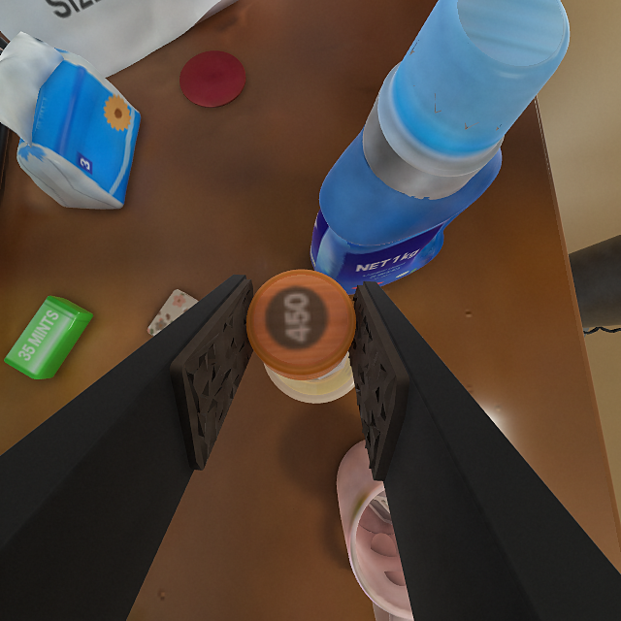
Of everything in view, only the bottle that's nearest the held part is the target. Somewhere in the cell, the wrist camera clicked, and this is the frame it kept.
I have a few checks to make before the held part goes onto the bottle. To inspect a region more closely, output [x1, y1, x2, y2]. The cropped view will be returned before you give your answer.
[240, 260, 390, 410]
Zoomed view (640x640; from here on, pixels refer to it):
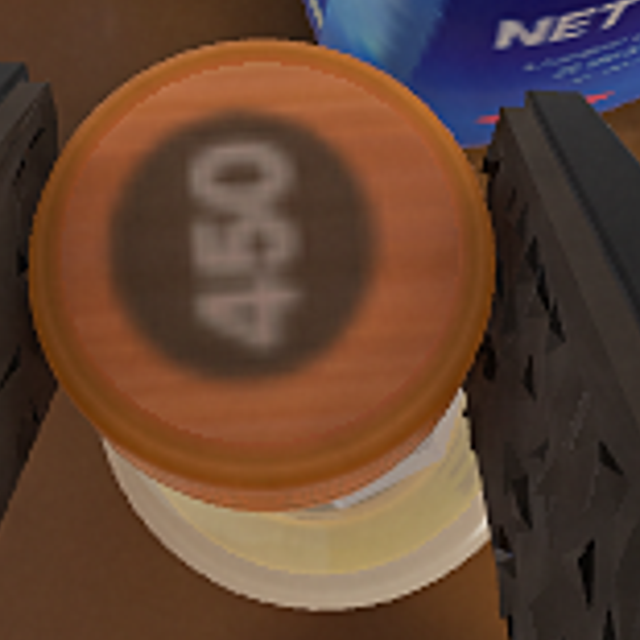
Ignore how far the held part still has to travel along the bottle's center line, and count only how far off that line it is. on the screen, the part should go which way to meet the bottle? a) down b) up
a
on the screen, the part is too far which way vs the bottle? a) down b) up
b
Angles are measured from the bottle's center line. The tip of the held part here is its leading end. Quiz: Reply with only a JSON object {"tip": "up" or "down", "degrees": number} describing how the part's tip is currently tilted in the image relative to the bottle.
{"tip": "down", "degrees": 9}
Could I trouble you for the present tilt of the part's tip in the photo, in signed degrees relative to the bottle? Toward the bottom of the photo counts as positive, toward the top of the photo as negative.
+9°
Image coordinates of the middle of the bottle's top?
(332, 361)
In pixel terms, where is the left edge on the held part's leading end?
(71, 308)
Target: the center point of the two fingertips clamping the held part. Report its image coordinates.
(269, 242)
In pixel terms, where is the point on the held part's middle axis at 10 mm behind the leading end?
(264, 277)
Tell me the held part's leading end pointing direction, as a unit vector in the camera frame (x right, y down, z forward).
[0.00, 0.31, 0.95]
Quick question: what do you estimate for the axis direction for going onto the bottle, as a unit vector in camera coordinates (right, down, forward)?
[0.00, 0.16, 0.99]
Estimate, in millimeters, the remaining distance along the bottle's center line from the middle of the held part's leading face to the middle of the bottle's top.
Can't tell exactly when looking along the axis: roughly 12 to 24 mm. A side view would settle it.
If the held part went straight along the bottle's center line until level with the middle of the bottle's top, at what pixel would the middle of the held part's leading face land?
(274, 319)
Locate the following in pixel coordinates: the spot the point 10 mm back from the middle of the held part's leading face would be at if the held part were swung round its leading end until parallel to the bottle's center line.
(264, 299)
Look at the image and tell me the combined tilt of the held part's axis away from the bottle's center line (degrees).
9
